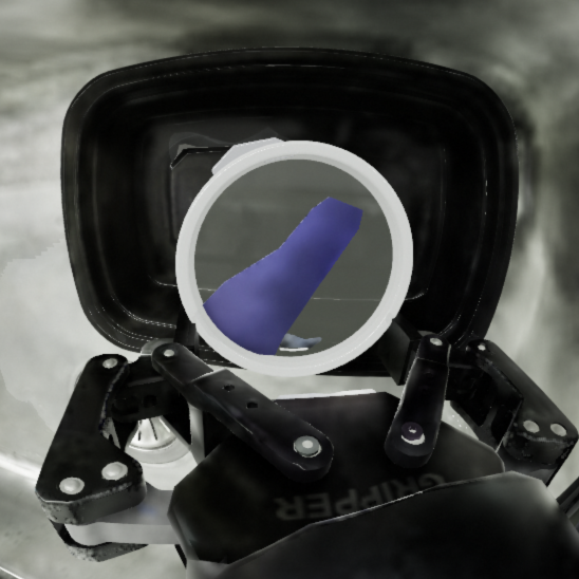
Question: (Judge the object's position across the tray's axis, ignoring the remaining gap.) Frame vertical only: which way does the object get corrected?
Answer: Toward the top
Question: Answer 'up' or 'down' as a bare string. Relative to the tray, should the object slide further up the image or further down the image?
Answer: up
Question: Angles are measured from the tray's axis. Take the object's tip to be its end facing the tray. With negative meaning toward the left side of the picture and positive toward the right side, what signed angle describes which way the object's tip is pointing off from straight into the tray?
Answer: -12°
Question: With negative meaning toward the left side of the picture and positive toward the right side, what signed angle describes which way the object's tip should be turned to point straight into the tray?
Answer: +12°
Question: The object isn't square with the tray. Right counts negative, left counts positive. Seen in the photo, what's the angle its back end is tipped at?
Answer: -12°
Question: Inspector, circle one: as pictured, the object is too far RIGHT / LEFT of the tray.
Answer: Right
